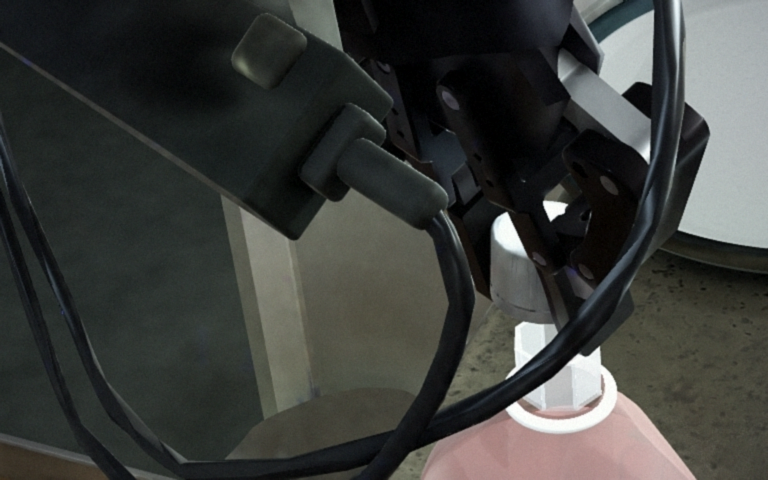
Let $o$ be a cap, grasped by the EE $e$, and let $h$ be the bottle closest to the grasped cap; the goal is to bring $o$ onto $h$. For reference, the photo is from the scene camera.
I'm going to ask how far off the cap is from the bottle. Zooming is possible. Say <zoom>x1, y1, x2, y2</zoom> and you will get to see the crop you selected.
<zoom>420, 230, 630, 440</zoom>
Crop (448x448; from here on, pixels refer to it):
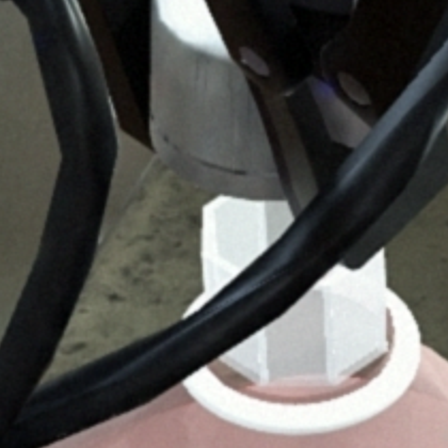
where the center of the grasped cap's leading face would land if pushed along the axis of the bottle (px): (273, 183)
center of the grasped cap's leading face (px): (269, 132)
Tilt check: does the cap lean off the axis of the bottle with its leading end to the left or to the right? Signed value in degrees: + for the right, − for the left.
-4
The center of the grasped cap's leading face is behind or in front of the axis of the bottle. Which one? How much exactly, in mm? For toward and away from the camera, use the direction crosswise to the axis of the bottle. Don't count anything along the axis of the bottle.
9.2 mm behind
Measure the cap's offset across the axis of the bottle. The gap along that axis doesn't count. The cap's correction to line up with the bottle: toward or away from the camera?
Toward
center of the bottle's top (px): (292, 227)
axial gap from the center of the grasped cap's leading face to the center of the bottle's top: 8.8 mm
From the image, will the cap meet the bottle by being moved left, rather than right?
No
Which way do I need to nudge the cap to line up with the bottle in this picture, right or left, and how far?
Right, 2.1 mm
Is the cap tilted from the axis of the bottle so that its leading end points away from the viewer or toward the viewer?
toward
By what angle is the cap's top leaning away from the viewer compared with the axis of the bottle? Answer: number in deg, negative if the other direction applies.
+4
